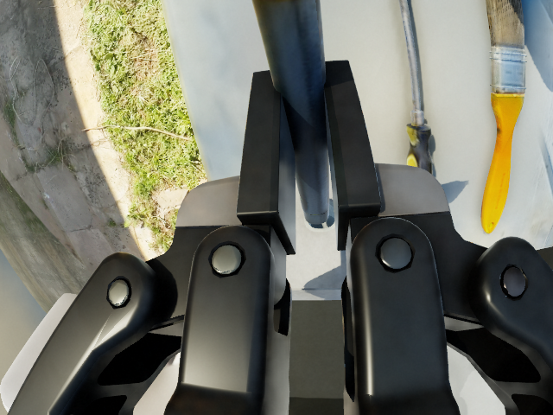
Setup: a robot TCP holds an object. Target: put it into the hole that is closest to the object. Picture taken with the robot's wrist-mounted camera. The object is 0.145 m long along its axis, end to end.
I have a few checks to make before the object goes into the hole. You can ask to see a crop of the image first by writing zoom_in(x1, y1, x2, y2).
zoom_in(260, 160, 360, 260)
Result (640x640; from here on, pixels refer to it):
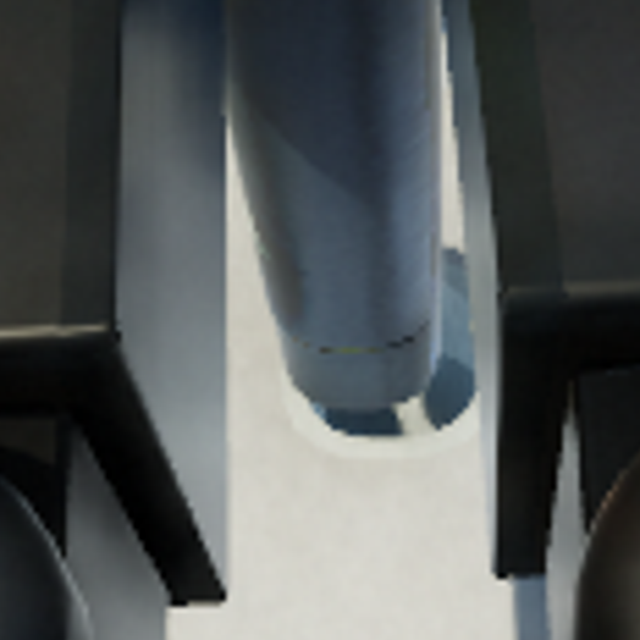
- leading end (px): [360, 342]
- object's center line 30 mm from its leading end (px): [337, 123]
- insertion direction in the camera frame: [0.23, 0.45, 0.87]
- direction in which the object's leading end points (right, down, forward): [0.17, 0.41, 0.90]
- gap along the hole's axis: 0.3 cm
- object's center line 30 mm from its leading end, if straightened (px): [301, 102]
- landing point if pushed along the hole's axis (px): [365, 363]
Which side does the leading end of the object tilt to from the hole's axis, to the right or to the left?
left
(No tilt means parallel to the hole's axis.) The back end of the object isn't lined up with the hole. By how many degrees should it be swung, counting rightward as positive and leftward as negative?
-3°
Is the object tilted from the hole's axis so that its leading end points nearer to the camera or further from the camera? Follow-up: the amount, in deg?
further, 3°
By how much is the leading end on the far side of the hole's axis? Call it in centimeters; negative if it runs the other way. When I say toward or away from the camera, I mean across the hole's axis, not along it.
0.0
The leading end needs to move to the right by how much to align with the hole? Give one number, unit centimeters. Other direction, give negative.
+0.2
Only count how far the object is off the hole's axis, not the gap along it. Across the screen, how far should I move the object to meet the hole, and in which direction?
2 mm to the right
